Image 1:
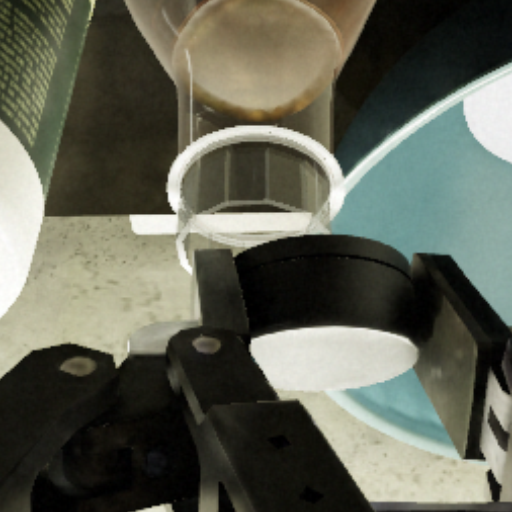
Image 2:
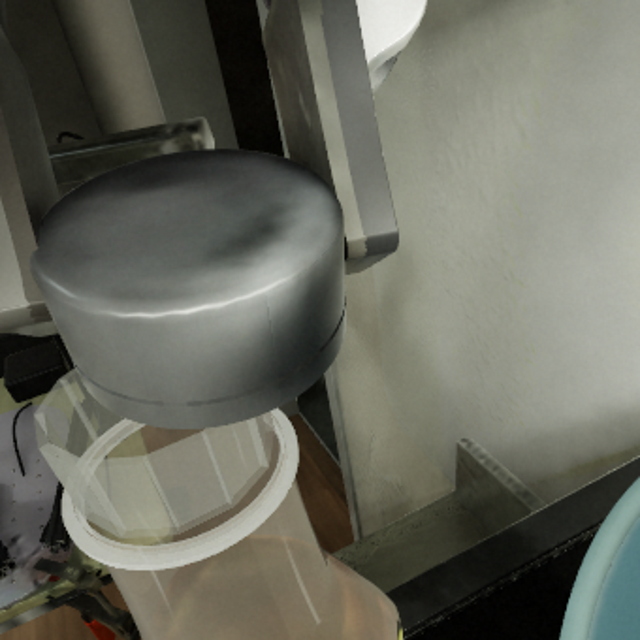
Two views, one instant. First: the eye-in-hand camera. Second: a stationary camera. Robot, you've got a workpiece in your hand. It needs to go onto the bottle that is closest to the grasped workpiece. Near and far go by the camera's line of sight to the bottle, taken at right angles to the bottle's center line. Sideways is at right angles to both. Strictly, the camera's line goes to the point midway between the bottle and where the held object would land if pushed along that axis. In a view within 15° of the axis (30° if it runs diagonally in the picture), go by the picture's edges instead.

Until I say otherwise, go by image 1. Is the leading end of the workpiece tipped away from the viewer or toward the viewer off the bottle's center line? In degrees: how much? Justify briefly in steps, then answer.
Leading end at [313, 275]
10 mm back along its center line: [317, 322]
If it were straight, that would be at [315, 317]
The difference has a component of 5.5 px away from the viewer
At about 2.88 px/mm, that's 5.5 / 2.88 = 1.9 mm
Its back end leans asin(1.9 / 10) = 11° that way, so its leading end points toward the viewer
Answer: toward, 11 degrees
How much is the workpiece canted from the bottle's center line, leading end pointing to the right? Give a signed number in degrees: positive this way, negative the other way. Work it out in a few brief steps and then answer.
Leading end at [313, 275]
10 mm back along its center line: [317, 322]
If it were straight, that would be at [315, 317]
The difference has a component of 2.7 px to the right
At about 5.19 px/mm, that's 2.7 / 5.19 = 0.5 mm
Its back end leans asin(0.5 / 10) = 3° that way, so its leading end points to the left
Answer: -3
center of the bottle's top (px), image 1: [254, 250]
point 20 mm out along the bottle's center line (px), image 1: [253, 333]
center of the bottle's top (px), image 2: [147, 386]
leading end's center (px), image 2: [215, 329]
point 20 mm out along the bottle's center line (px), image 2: [91, 259]
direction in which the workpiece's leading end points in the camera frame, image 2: [0.01, 0.67, 0.74]
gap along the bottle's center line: 5.8 mm
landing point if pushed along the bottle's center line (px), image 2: [225, 361]
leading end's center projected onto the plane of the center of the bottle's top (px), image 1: [311, 252]
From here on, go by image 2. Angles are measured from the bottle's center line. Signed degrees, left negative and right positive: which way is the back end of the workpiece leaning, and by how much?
+3°
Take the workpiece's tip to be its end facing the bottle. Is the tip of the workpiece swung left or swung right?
It's swung left.
